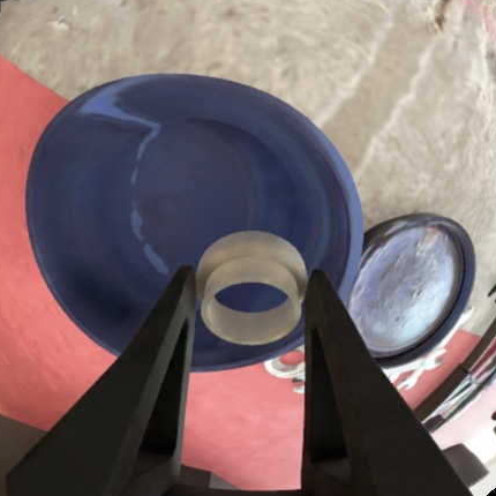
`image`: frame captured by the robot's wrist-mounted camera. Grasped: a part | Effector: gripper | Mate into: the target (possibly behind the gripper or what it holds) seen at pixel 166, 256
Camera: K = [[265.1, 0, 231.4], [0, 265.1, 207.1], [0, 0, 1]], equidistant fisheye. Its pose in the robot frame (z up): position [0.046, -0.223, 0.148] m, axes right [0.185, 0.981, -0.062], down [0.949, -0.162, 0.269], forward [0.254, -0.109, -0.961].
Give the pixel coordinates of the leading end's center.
[251, 278]
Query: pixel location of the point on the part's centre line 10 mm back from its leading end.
[251, 297]
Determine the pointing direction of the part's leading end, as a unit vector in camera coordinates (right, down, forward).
[0.07, -0.39, 0.92]
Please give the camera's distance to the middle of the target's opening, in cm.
10.1 cm
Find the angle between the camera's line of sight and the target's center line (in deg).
32
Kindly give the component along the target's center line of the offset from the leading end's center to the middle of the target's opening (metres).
0.005
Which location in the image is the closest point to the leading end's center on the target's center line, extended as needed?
[162, 262]
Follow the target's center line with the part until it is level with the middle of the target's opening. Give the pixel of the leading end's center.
[251, 271]
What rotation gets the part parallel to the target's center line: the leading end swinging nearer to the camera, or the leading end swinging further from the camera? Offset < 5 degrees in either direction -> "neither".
Further
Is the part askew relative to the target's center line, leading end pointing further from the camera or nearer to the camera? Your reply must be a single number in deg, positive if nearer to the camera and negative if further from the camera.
7
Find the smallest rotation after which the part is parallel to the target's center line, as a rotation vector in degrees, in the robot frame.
[-2, -7, 0]
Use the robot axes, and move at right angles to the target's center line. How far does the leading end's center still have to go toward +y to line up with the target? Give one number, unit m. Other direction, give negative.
-0.030
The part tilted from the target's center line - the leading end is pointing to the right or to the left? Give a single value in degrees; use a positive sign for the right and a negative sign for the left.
-2
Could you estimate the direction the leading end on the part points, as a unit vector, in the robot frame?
[-0.13, 0.03, -0.99]
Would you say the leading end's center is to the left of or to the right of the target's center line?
Right
